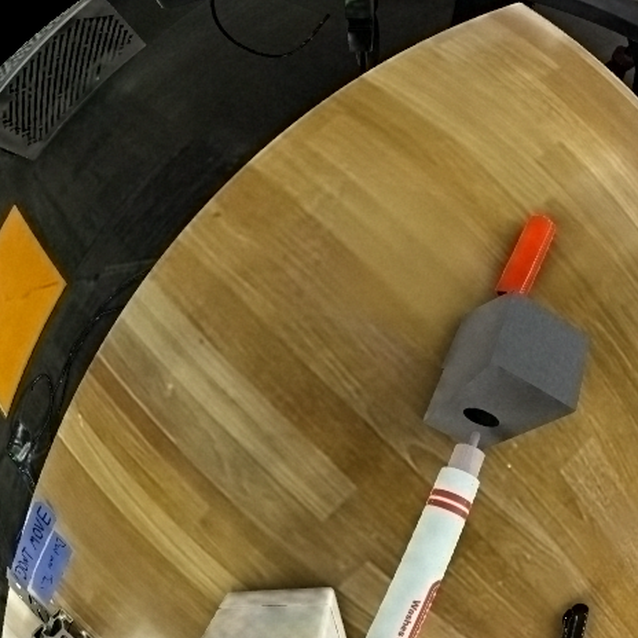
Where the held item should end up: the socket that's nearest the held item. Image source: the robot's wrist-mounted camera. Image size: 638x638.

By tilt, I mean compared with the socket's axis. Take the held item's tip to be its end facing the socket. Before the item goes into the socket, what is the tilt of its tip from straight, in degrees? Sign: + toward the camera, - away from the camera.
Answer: -3°

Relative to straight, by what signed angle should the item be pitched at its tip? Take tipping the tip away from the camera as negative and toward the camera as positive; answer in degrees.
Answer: +3°

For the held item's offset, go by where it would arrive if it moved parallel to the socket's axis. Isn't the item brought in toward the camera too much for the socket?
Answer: No

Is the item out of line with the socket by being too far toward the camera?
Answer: No
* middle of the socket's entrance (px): (481, 417)
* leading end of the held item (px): (477, 431)
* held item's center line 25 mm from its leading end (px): (452, 496)
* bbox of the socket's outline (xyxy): [463, 407, 499, 426]
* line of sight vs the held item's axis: 66 degrees
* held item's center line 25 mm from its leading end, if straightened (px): (452, 497)
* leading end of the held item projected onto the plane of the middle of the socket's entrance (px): (481, 421)
